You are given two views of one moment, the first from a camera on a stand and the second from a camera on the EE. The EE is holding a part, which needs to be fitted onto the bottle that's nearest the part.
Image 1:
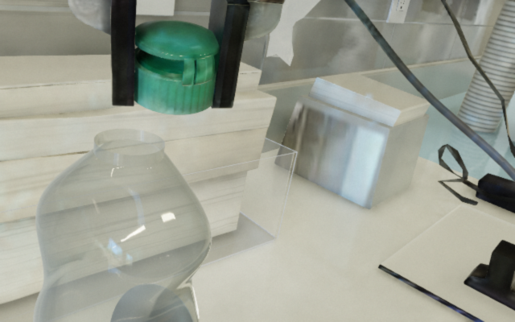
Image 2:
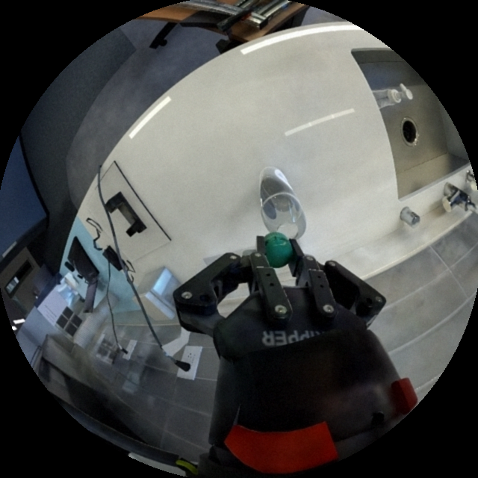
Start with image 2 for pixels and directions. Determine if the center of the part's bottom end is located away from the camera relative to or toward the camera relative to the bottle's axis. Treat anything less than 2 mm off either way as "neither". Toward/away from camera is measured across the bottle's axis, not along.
away

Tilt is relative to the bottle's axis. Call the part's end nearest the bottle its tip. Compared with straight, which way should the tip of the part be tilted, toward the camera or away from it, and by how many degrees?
Toward the camera, 11°

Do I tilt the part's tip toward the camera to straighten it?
Yes.

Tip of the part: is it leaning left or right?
Left.

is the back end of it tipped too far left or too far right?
right

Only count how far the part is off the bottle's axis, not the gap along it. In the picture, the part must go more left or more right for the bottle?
More right
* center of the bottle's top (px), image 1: (129, 152)
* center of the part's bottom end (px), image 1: (172, 92)
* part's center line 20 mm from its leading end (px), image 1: (177, 38)
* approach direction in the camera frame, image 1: [-0.17, 0.91, 0.39]
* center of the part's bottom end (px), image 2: (274, 245)
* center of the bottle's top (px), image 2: (287, 230)
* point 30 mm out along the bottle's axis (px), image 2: (290, 247)
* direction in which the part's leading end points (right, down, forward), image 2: [0.06, -0.37, 0.93]
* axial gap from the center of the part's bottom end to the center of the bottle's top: 20.2 mm
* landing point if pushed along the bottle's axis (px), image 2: (273, 234)
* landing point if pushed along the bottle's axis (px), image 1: (167, 145)

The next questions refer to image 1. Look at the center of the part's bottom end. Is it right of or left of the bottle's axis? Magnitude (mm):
right, 12.8 mm

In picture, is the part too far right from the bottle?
Yes
